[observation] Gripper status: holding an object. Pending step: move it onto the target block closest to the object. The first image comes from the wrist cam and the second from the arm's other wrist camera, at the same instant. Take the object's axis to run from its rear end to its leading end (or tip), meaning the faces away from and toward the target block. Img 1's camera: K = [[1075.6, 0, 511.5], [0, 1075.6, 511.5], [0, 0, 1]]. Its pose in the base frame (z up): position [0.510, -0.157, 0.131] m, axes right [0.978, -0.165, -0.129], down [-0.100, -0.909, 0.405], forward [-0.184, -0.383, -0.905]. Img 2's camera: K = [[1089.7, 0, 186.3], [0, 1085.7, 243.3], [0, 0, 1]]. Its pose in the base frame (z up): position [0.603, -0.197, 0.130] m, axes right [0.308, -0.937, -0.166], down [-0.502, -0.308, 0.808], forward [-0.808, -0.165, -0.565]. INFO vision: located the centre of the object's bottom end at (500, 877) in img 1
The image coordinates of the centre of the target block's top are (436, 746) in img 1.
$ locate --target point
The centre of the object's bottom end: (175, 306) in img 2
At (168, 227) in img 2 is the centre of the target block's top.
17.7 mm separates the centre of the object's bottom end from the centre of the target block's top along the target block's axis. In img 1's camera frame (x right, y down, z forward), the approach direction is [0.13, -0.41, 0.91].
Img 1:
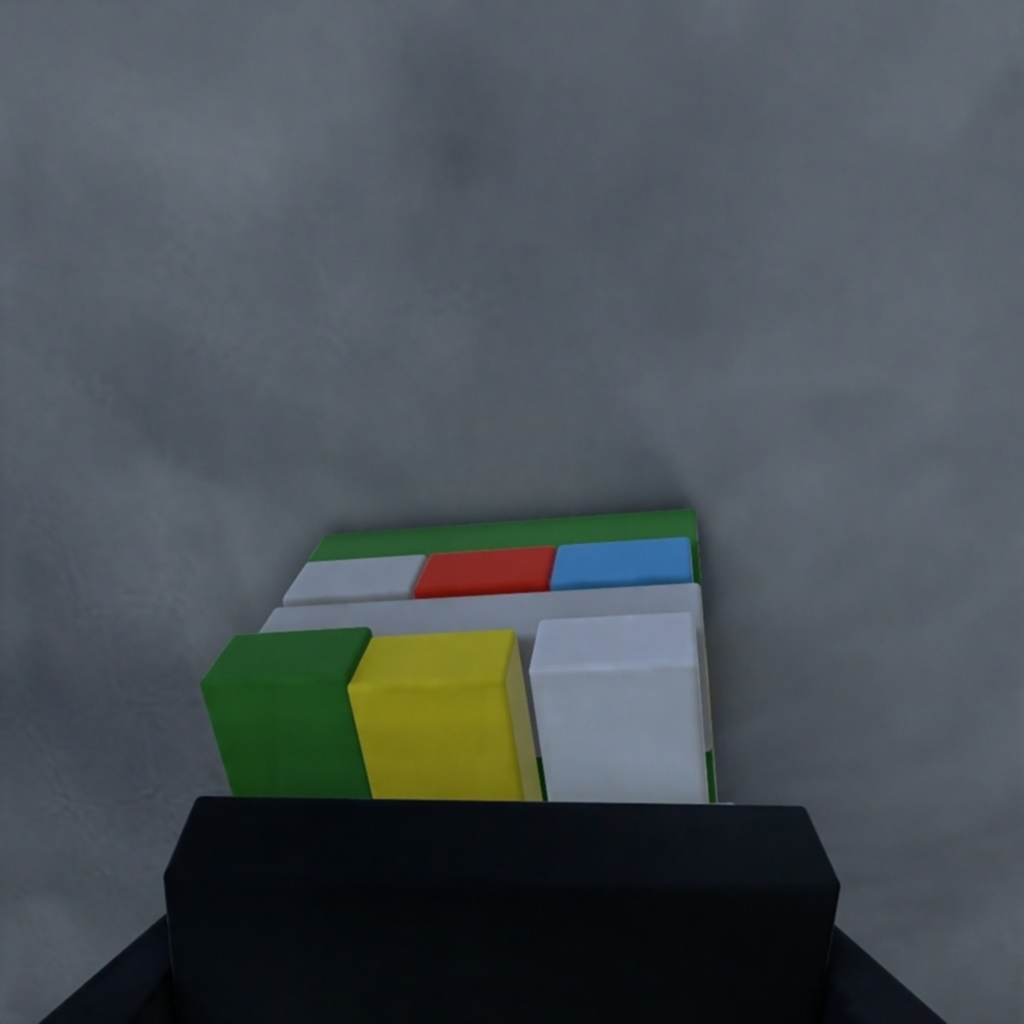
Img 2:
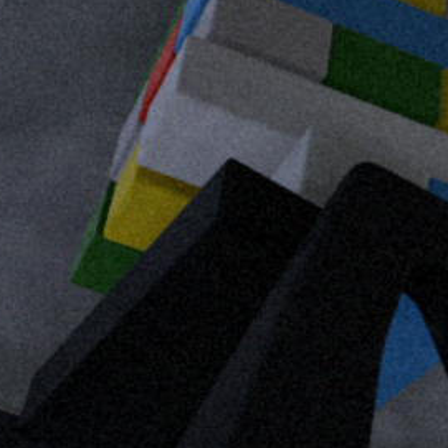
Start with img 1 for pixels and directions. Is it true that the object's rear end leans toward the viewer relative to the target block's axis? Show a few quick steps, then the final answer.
Leading end at (500, 877)
10 mm back along its center line: (502, 963)
If it were straight, that would be at (483, 968)
The difference has a component of 8.6 px toward the viewer
At about 9.41 px/mm, that's 8.6 / 9.41 = 0.9 mm
Its rear end leans asin(0.9 / 10) = 5° that way, so its leading end points away from the viewer
Answer: Yes

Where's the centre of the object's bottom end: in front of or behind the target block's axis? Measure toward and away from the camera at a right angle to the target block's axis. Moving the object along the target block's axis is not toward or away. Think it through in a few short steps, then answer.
Img 1: leading end at (500, 877), target block at (436, 746)
Img 2: leading end at (175, 306), target block at (168, 227)
Let g be the gap along the axis, d the offset away from img 1's camera, and s the offset to the right in img 1
s ≈ 8.9 mm
In img 1 it looks 8.8 mm out along the axis: 0.62 g + 0.79 d - 0.05 s = 8.8
In img 2 it looks 2.9 mm across the axis (right is positive): 0.85 d + 0.53 s = 2.9
Solving: g = 17.6 mm, d = -2.1 mm
Answer: In front

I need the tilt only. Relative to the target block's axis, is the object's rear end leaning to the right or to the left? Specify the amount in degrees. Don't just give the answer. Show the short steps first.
Leading end at (500, 877)
10 mm back along its center line: (502, 963)
If it were straight, that would be at (483, 968)
The difference has a component of 17.1 px to the right
At about 12.9 px/mm, that's 17.1 / 12.9 = 1.3 mm
Its rear end leans asin(1.3 / 10) = 7° that way, so its leading end points to the left
Answer: Right, 7°

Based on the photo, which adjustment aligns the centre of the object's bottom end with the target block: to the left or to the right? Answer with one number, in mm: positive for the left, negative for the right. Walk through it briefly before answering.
Leading end at (500, 877), target block at (436, 746)
Gap along the axis ≈ 17.7 mm
Pushed straight on, it lands at (525, 752)
Its miss has a component of 87.3 px to the right
Scale that way ≈ 9.84 px/mm
Offset = 87.3 / 9.84 = 8.9 mm
Answer: 8.9

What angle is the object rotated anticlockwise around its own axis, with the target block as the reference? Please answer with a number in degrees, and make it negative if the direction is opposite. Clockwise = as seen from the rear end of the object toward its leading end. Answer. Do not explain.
-10

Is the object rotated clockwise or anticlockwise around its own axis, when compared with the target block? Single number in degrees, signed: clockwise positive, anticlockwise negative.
10
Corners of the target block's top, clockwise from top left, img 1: (342, 684), (506, 676), (527, 807), (371, 811)
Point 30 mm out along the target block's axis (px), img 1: (361, 981)
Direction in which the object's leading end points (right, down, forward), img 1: [-0.02, -0.35, 0.94]
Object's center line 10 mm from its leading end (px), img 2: (162, 369)
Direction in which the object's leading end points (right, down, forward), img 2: [0.15, -0.71, 0.69]
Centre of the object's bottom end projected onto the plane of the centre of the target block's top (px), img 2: (198, 195)
